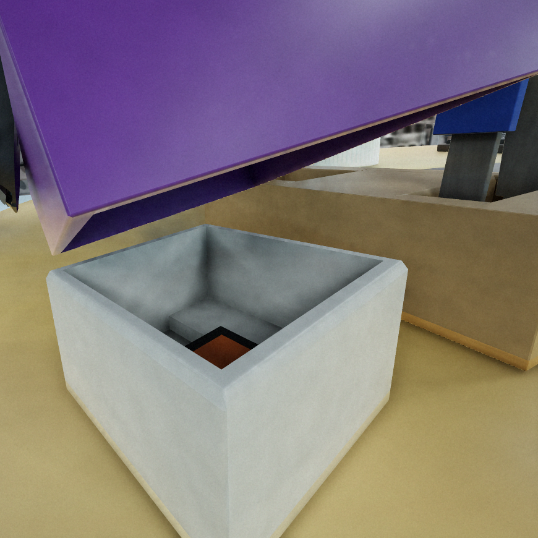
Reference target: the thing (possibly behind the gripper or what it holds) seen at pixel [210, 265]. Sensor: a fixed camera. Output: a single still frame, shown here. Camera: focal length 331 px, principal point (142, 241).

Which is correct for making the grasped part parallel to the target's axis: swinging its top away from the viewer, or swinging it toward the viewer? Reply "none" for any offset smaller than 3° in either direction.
toward
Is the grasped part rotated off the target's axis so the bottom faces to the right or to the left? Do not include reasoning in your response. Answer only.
right
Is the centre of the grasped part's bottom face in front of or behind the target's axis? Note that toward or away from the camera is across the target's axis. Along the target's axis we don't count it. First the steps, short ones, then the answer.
Bottom at (222, 192), target at (210, 265)
Gap along the axis ≈ 18.0 mm
Pushed straight on, it lands at (224, 278)
Its miss has a component of 12.3 px toward the viewer
Scale that way ≈ 1.75 px/mm
Offset = 12.3 / 1.75 = 7.0 mm
=> in front
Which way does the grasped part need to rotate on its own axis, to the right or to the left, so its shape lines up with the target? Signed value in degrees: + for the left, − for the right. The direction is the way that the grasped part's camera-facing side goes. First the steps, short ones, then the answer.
Across its bottom, its midline runs from (55, 248) to (346, 150)
Matched to the target, that would run from (66, 241) to (311, 164)
So it's rolled about 16° to the left
=> -16
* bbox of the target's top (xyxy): [45, 222, 408, 396]
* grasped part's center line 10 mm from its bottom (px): (205, 143)
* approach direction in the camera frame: [0.09, 0.95, 0.29]
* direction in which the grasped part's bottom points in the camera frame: [0.33, 0.94, 0.01]
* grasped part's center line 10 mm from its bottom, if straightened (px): (221, 138)
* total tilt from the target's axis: 21°
